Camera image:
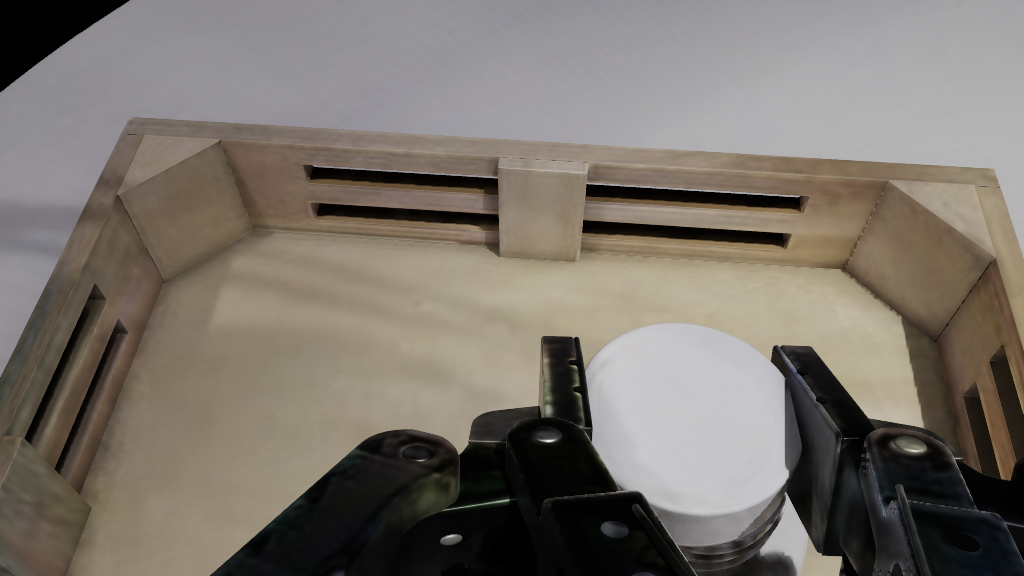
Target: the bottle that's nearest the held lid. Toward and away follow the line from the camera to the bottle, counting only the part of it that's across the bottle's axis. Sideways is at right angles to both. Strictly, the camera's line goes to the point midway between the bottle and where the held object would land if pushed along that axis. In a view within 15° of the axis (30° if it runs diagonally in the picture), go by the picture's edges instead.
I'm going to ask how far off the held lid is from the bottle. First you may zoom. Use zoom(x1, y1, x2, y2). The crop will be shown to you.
zoom(420, 86, 910, 576)
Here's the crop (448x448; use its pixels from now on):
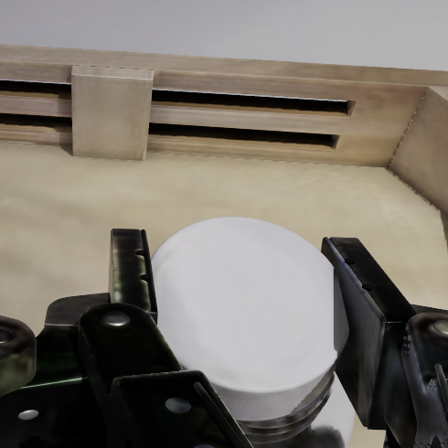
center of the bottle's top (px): (260, 344)
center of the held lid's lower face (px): (236, 327)
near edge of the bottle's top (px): (235, 413)
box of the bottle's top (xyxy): [183, 276, 339, 420]
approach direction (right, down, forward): [0.00, 0.59, 0.81]
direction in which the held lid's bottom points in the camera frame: [-0.02, 0.66, 0.75]
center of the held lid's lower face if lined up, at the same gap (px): (277, 301)
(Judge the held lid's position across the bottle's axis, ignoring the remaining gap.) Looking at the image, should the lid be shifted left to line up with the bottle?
No
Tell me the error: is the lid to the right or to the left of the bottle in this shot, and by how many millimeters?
To the left, 6 millimeters
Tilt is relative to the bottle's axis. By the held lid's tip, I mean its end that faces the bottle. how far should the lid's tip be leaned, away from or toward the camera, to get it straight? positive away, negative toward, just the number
+5°
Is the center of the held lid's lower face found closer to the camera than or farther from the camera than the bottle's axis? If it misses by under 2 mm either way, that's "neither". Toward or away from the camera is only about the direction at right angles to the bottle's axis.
closer
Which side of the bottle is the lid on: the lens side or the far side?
the lens side
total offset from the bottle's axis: 11 mm
